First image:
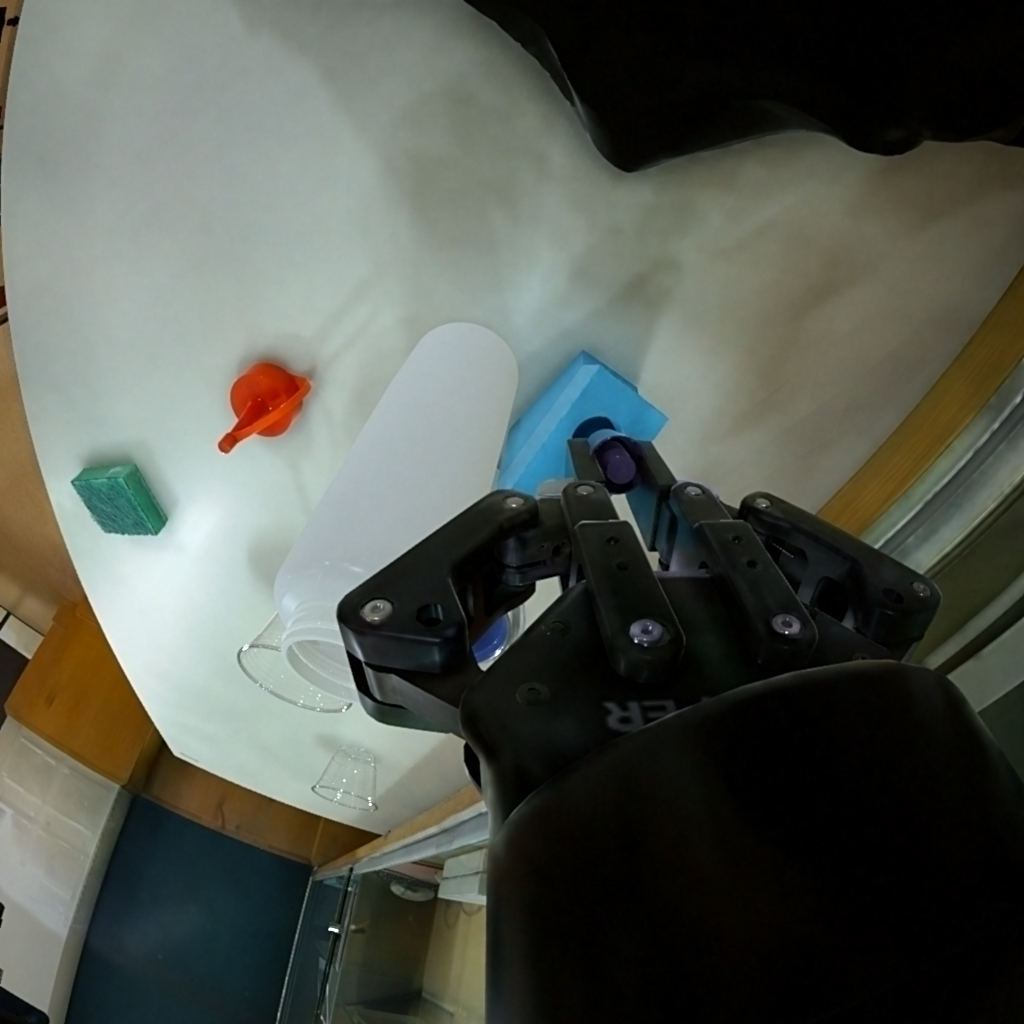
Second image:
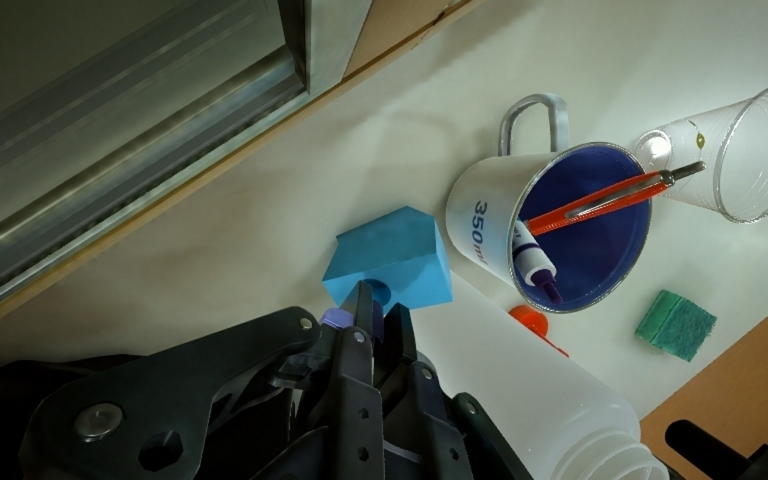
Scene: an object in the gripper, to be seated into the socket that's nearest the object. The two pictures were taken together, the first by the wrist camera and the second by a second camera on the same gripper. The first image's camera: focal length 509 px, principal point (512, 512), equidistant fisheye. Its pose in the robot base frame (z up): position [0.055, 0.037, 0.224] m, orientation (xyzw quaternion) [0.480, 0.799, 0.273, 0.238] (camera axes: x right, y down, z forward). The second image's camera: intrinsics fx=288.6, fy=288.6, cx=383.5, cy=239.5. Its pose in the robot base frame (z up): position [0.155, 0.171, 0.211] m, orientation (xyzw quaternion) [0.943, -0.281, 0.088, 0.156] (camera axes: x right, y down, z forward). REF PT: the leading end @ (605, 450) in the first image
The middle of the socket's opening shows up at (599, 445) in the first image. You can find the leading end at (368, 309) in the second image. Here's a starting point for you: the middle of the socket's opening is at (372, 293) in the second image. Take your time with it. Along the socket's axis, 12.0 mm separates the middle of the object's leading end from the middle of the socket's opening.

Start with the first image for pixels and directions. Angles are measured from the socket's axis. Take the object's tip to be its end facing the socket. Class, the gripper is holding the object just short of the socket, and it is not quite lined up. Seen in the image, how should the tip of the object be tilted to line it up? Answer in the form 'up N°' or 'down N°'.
down 2°
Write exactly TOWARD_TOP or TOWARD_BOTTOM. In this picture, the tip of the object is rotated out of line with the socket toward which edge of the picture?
TOWARD_TOP
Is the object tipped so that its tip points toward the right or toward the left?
Its tip points toward the right.
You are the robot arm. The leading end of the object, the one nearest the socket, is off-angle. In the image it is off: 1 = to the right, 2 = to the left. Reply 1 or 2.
1
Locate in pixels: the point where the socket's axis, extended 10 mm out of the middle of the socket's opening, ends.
(604, 449)
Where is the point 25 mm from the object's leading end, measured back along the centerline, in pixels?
(619, 467)
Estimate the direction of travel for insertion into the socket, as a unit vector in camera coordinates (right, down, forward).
[-0.03, -0.28, 0.96]
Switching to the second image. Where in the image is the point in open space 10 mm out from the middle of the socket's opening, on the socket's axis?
(369, 306)
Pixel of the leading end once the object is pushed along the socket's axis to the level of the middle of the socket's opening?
(372, 293)
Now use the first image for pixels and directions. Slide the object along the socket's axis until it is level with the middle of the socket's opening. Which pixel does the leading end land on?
(598, 445)
